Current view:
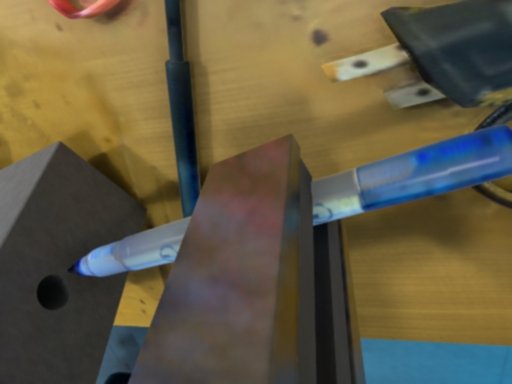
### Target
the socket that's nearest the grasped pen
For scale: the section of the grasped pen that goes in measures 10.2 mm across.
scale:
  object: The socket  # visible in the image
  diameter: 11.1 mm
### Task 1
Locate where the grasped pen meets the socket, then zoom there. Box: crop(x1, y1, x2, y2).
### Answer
crop(0, 170, 170, 340)
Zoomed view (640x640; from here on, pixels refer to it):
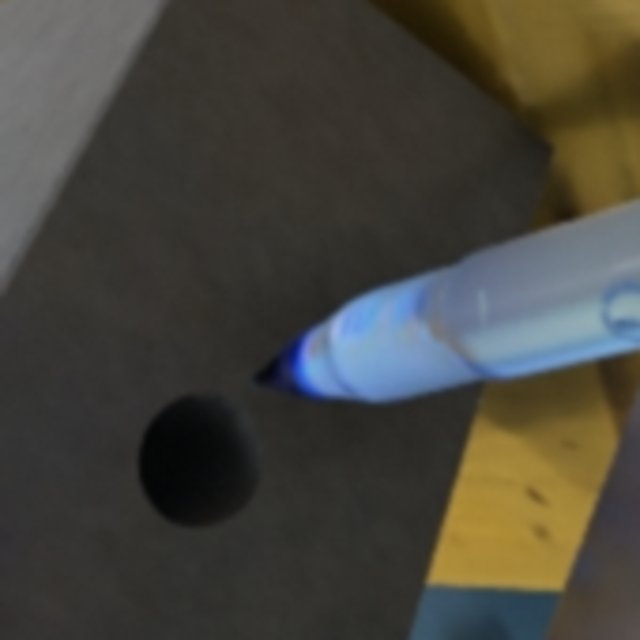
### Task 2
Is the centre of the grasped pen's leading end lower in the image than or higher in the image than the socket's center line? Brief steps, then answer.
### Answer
Leading end at x=255, y=381, socket at x=203, y=459
Gap along the axis ≈ 3.9 mm
Pushed straight in, it lands at x=225, y=389
Its miss has a component of 62.2 px up in the image
Scale that way ≈ 11.79 px/mm
Offset = 62.2 / 11.79 = 5.3 mm
=> Higher
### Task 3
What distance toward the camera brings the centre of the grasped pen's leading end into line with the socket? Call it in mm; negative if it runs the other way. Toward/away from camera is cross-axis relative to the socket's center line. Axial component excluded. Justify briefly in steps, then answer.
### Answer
Leading end at x=255, y=381, socket at x=203, y=459
Gap along the axis ≈ 3.9 mm
Pushed straight in, it lands at x=225, y=389
Its miss has a component of 34.5 px away from the camera
Scale that way ≈ 11.1 px/mm
Offset = 34.5 / 11.1 = 3.1 mm
=> 3.1
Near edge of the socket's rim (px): x=139, y=477
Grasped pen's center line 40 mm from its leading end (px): x=609, y=282
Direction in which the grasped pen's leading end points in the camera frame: [-0.87, 0.27, 0.42]
